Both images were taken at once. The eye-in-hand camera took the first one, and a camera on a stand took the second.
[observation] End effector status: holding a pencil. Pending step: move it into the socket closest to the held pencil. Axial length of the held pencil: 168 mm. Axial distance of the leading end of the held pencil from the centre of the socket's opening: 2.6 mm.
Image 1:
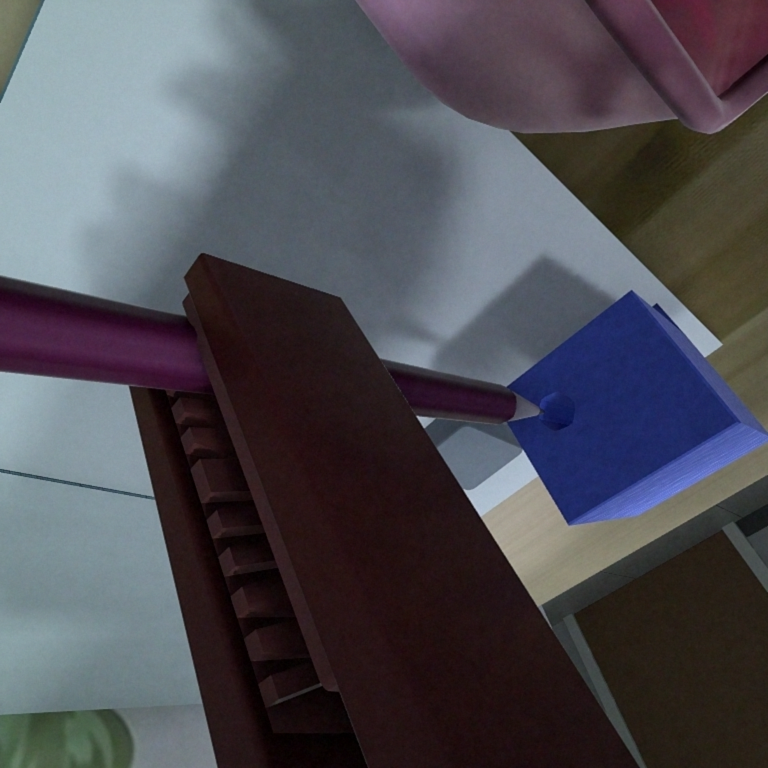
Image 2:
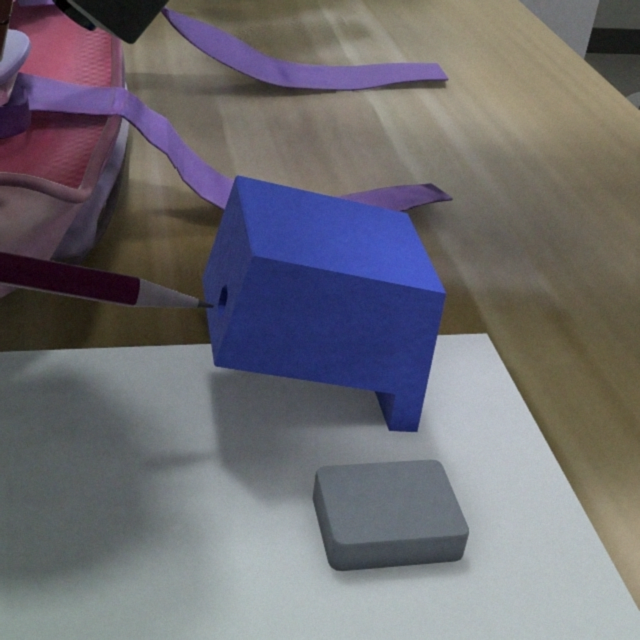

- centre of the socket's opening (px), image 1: (556, 411)
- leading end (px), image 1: (543, 411)
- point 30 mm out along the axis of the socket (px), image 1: (495, 396)
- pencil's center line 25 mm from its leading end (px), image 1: (491, 403)
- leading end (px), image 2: (213, 306)
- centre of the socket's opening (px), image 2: (222, 300)
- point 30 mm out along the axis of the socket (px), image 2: (112, 281)
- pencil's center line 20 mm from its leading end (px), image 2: (140, 293)
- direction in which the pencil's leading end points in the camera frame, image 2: [0.92, 0.17, 0.36]
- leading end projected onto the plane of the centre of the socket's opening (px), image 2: (222, 308)
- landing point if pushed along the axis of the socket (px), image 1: (547, 412)
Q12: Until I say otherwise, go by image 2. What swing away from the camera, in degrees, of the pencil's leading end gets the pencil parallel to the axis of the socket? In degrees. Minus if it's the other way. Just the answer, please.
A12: -1
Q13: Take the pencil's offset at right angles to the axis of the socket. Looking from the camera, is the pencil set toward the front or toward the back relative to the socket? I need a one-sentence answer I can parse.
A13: It is set toward the front.
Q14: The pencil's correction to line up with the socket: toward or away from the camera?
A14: Away
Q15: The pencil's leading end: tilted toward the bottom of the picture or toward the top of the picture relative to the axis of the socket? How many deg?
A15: 0 degrees
